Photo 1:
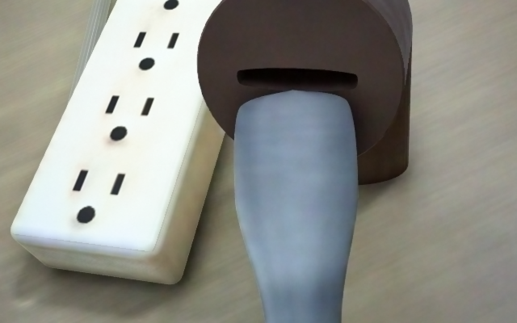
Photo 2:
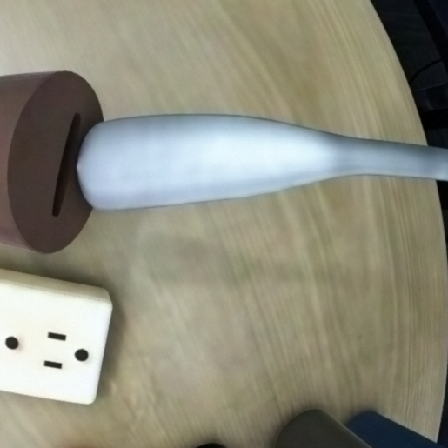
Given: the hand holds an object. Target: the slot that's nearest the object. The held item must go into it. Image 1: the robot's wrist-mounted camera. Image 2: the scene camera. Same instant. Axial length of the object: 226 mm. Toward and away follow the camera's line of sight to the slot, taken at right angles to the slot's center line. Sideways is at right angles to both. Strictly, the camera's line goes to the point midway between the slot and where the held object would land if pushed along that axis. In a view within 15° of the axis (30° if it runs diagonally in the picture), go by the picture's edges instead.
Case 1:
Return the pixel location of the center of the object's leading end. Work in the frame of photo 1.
[293, 93]
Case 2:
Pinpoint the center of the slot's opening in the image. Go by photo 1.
[295, 80]
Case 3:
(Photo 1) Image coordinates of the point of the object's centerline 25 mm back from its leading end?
[294, 158]
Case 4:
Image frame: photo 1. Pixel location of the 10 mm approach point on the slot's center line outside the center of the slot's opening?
[285, 101]
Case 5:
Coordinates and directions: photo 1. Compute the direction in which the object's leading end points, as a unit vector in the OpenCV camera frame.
[0.04, -0.55, 0.83]
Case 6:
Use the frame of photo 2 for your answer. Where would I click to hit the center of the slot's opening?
[66, 163]
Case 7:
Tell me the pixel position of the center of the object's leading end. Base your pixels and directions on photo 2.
[77, 167]
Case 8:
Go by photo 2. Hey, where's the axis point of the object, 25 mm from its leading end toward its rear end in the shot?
[181, 159]
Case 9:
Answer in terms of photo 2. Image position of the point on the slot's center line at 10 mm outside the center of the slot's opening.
[104, 168]
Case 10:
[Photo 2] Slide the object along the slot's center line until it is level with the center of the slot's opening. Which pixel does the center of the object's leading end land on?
[70, 166]
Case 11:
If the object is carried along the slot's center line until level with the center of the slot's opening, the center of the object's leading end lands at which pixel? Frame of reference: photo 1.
[295, 89]
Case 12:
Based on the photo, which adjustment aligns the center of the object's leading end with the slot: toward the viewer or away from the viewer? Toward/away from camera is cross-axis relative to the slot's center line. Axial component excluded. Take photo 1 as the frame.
toward
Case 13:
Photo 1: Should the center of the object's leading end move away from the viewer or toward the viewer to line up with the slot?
toward
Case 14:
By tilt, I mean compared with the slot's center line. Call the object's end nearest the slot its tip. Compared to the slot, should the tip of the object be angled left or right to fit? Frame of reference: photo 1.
Right.
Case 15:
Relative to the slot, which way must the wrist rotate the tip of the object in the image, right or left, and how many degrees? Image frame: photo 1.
Right, 12 degrees
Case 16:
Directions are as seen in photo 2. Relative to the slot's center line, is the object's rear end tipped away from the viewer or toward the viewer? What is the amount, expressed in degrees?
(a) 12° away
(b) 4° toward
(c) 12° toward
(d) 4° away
d
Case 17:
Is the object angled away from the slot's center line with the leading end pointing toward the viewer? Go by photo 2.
yes
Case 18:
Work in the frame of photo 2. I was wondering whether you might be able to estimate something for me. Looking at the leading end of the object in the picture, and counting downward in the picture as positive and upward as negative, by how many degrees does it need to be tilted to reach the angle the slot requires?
-12°
